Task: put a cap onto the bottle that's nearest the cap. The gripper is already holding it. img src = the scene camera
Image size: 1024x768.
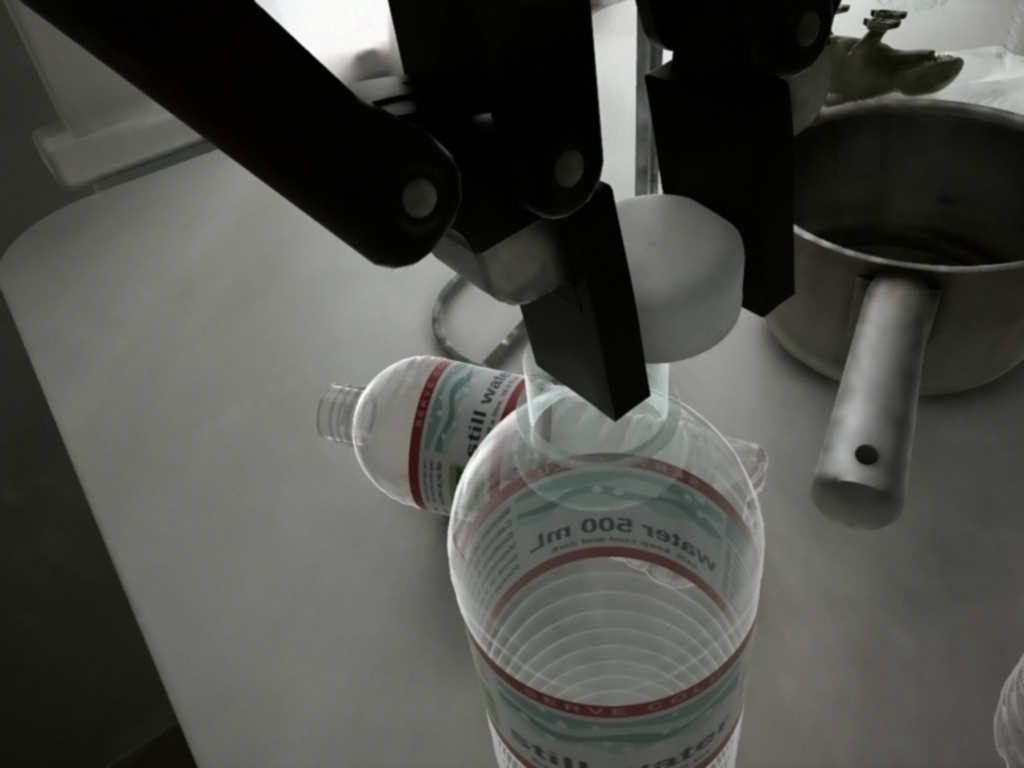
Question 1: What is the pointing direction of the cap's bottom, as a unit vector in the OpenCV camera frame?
[0.13, 0.63, 0.76]

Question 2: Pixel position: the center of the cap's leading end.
(654, 299)

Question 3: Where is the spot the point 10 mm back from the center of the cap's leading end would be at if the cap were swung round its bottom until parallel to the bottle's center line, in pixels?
(654, 247)

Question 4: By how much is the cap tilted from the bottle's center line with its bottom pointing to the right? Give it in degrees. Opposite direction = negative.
1

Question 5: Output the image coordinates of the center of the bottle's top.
(597, 404)

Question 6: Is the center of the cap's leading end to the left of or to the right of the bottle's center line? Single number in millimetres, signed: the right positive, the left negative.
10

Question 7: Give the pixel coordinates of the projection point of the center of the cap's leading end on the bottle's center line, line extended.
(593, 323)

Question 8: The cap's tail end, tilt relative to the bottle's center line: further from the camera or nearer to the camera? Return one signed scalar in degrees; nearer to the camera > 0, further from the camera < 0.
8

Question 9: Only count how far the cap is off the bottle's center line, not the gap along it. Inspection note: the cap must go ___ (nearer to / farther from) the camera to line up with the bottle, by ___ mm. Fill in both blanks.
Nearer to, 6 mm

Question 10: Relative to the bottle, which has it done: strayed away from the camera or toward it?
away

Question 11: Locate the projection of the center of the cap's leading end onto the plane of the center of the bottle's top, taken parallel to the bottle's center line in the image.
(653, 380)

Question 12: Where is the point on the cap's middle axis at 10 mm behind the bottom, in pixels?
(653, 253)

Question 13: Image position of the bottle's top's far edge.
(598, 351)
